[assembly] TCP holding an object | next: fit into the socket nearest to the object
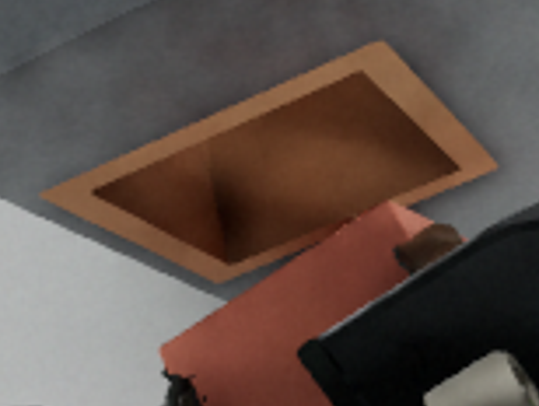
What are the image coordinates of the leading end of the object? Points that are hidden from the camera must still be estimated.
(323, 288)
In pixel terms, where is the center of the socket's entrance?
(287, 180)
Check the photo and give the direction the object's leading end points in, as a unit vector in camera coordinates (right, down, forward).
[-0.44, -0.78, 0.45]
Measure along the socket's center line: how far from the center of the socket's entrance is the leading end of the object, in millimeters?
9.9 mm
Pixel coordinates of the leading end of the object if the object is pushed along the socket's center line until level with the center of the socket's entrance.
(305, 220)
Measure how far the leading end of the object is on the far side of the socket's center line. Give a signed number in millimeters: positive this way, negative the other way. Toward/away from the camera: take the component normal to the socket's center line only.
14.3
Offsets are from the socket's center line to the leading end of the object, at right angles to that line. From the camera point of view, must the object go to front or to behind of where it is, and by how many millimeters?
To front, 14.3 mm
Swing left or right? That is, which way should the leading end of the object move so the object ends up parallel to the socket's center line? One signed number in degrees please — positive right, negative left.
12
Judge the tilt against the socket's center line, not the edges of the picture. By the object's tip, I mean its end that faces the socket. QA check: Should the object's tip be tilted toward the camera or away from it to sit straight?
The tip should be tilted 3° away from the camera.
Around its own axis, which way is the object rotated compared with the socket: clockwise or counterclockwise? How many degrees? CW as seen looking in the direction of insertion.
2° counterclockwise
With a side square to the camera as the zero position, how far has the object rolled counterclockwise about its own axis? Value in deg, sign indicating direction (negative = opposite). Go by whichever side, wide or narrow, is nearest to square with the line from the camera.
17
